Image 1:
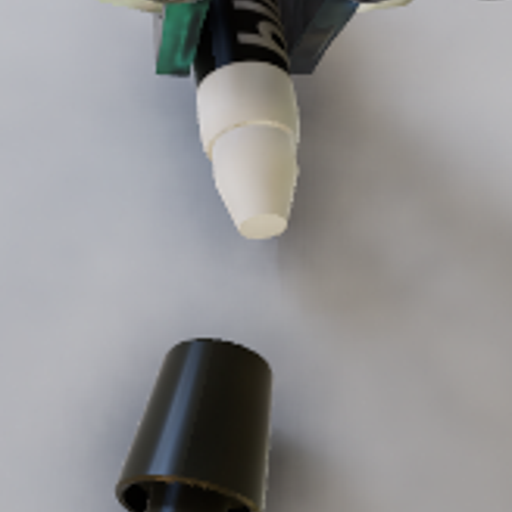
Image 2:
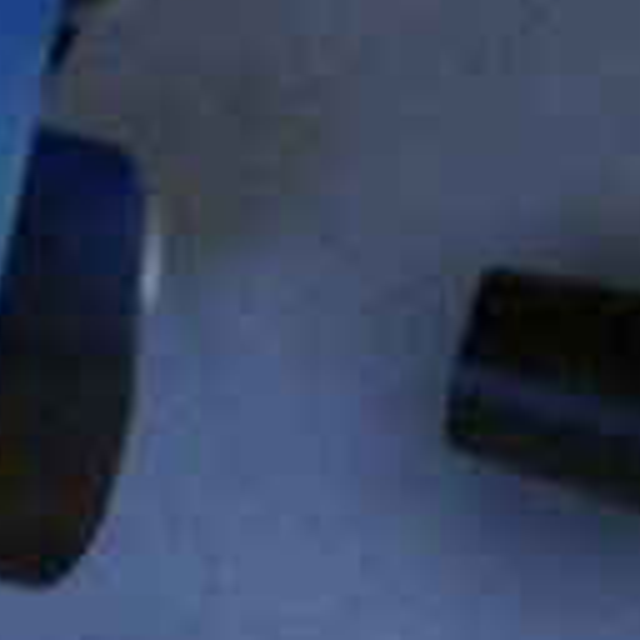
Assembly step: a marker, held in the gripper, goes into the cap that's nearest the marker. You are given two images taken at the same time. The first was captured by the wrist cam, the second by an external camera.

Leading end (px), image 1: (262, 226)
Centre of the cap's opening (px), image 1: (218, 368)
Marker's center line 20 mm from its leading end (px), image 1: (250, 130)
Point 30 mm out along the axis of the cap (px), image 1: (248, 216)
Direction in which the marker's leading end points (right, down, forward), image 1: [0.00, 0.81, -0.58]
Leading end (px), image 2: (158, 253)
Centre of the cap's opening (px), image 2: (466, 357)
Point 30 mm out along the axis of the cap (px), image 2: (127, 276)
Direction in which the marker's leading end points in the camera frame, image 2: [0.99, 0.07, 0.15]
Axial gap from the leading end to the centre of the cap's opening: 28.0 mm
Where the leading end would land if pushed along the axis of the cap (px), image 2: (474, 328)
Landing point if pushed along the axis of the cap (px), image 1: (236, 370)
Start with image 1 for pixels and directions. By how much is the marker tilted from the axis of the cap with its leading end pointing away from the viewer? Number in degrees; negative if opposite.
+10
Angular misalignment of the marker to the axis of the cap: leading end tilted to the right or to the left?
Right
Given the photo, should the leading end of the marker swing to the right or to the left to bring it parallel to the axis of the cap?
Left
